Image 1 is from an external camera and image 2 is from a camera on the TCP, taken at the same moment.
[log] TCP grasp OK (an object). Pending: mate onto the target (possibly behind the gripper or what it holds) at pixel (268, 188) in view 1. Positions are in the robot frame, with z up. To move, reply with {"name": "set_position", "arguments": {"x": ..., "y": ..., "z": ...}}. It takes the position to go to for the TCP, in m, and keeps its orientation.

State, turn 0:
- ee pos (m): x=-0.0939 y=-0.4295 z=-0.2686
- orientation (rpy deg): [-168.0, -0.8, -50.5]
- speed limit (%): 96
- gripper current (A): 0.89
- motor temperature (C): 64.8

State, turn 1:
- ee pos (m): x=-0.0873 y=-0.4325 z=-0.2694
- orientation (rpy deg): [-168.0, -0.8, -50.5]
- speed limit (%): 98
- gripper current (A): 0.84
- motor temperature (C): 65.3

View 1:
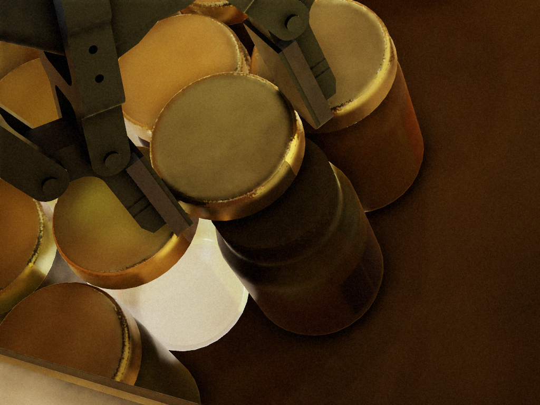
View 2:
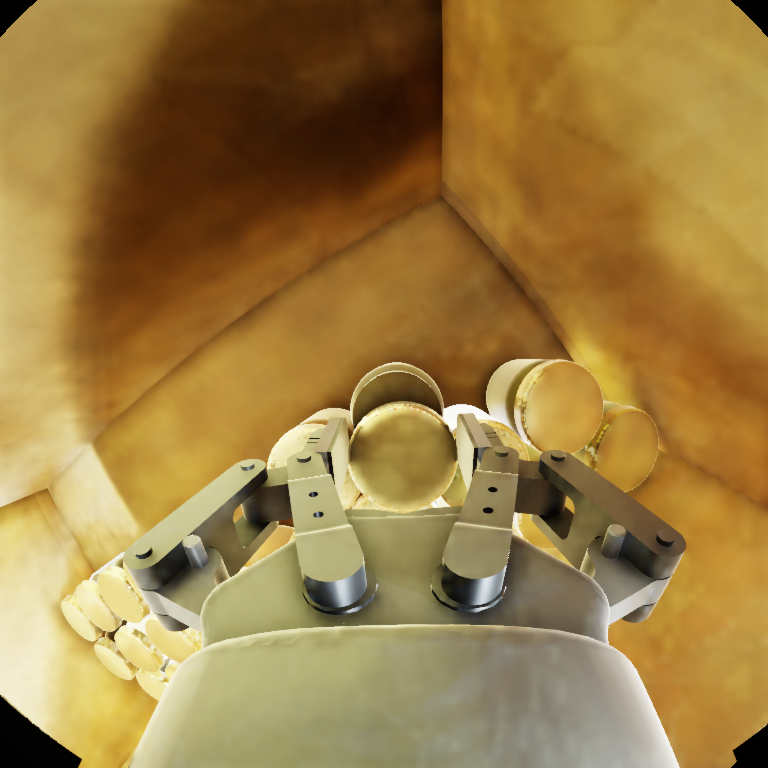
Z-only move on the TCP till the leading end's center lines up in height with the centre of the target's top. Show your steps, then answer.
Now at x=-0.0873 y=-0.4325 z=-0.2694
Move by x=0.0000 y=0.0000 z=-0.0055
x: -0.0873 + 0.0000 = -0.0873
y: -0.4325 + 0.0000 = -0.4325
z: -0.2694 - 0.0055 = -0.2749
Answer: {"name": "set_position", "arguments": {"x": -0.0873, "y": -0.4325, "z": -0.2749}}
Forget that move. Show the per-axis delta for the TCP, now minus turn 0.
x=0.0066 y=-0.0030 z=-0.0008
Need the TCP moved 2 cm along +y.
{"name": "set_position", "arguments": {"x": -0.0873, "y": -0.4125, "z": -0.2694}}
